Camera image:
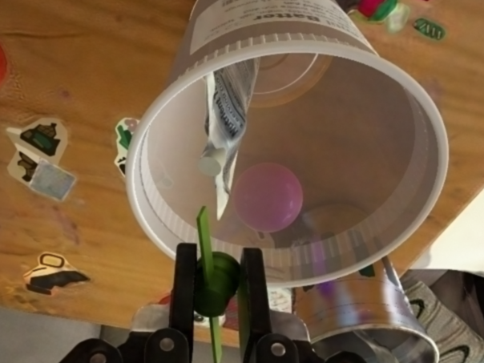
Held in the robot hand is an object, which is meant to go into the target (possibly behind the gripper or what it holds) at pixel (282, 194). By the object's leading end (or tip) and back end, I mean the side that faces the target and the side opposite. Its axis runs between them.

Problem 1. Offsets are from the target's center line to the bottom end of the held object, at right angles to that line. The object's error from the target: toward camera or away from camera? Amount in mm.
Away from camera, 19 mm.
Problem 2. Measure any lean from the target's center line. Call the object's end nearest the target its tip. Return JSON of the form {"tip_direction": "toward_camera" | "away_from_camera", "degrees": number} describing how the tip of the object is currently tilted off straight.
{"tip_direction": "away_from_camera", "degrees": 17}
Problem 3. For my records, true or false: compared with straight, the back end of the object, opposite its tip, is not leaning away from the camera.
True
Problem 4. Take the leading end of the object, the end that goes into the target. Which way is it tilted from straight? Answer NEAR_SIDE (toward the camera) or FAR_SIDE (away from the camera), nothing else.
FAR_SIDE
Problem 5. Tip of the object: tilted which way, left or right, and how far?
9° to the right
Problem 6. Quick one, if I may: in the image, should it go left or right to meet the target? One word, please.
right
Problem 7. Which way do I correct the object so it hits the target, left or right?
right
